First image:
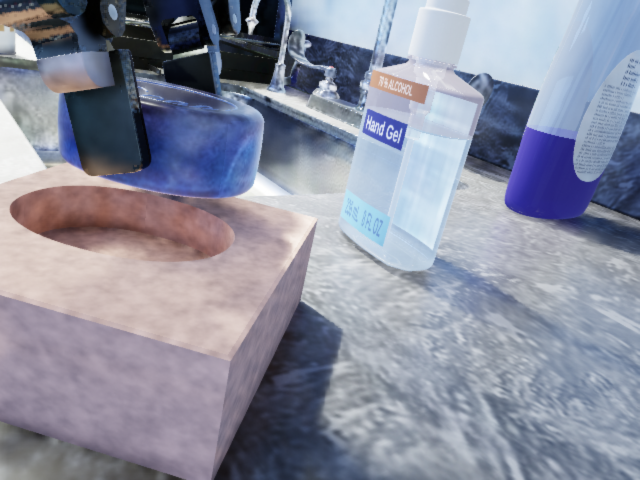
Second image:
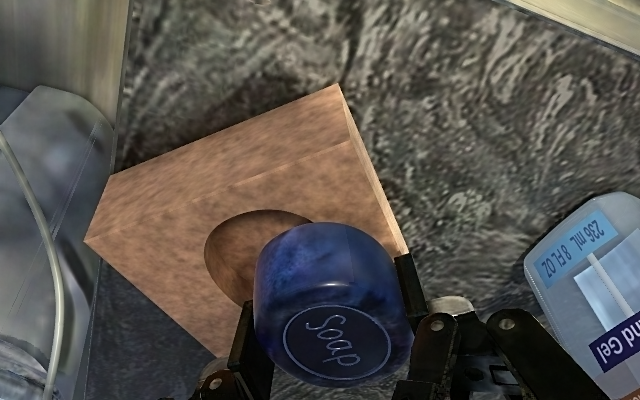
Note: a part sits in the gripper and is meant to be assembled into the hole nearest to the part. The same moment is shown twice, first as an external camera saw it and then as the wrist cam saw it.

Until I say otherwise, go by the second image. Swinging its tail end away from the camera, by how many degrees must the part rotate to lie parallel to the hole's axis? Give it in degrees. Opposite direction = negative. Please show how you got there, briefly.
If it were straight, the part would be seen about 52° from end-on
It's seen about 52° from end-on
Its tail end leans 52 - 52 = 0°
So: 0

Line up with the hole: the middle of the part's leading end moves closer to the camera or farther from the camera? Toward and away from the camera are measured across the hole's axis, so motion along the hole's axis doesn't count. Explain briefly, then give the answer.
The second image: leading end at [330, 281], hole at [280, 272]
The first image: leading end at [159, 169], hole at [127, 219]
Let g be the gap along the axis, d the offset away from the second image's camera, and s the offset to the right in the second image
s ≈ 20.7 mm
In the second image it looks 4.4 mm out along the axis: 0.77 g + 0.63 d - 0.04 s = 4.4
In the first image it looks 19.8 mm out along the axis: 0.92 g - 0.29 d + 0.25 s = 19.8
Solving: g = 13.4 mm, d = -8.0 mm
So: Farther
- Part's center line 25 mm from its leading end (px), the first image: [165, 104]
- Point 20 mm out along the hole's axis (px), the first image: [130, 164]
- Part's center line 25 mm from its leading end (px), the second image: [337, 336]
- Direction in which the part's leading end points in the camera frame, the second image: [-0.09, -0.67, 0.74]
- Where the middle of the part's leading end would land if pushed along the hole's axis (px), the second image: [327, 256]
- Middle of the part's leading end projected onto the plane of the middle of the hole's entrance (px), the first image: [156, 202]

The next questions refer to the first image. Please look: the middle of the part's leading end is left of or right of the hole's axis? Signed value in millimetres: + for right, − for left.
9.8

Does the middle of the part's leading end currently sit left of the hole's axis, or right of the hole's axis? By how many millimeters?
Right, 9.8 mm
